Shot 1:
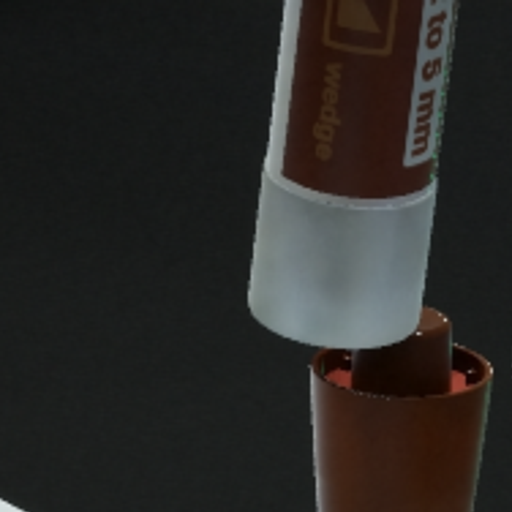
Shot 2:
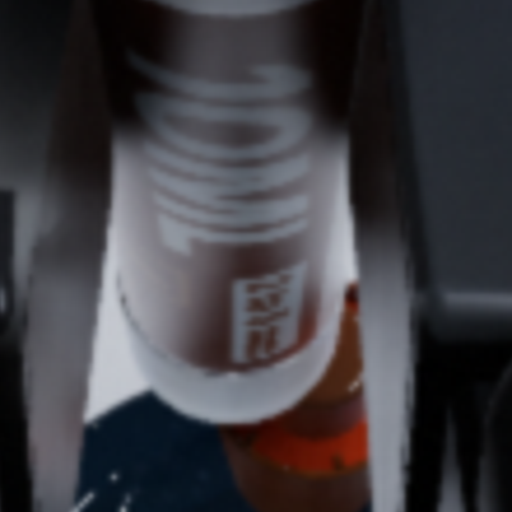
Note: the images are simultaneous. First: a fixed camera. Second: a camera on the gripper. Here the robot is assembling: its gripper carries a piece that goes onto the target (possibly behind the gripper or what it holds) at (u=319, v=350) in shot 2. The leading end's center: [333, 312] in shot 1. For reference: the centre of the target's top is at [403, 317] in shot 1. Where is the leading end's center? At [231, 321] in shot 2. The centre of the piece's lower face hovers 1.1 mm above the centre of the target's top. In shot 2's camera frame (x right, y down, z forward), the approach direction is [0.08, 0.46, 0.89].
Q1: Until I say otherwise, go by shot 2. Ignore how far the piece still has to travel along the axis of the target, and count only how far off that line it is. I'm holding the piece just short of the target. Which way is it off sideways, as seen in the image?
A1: Left.
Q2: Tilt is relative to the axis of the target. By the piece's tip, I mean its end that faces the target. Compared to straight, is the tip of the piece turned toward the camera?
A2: No
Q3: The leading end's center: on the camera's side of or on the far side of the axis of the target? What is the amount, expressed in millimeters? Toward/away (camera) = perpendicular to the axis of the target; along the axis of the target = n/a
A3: Far side, 2 mm
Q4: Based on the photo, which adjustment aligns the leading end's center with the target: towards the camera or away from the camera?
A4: Towards
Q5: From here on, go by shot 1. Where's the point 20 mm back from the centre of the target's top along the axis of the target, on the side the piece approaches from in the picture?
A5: [412, 133]
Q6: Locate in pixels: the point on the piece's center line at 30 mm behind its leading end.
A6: [366, 44]
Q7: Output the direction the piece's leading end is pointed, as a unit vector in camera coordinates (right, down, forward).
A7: [-0.10, 0.89, 0.45]
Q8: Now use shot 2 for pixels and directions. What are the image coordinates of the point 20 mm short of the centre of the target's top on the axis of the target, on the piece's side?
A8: [330, 251]
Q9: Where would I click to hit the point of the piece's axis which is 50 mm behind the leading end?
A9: [232, 99]
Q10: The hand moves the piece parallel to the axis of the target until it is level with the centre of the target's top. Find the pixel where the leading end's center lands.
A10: [231, 326]
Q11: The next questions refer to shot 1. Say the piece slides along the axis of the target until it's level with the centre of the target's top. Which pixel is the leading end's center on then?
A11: [333, 322]
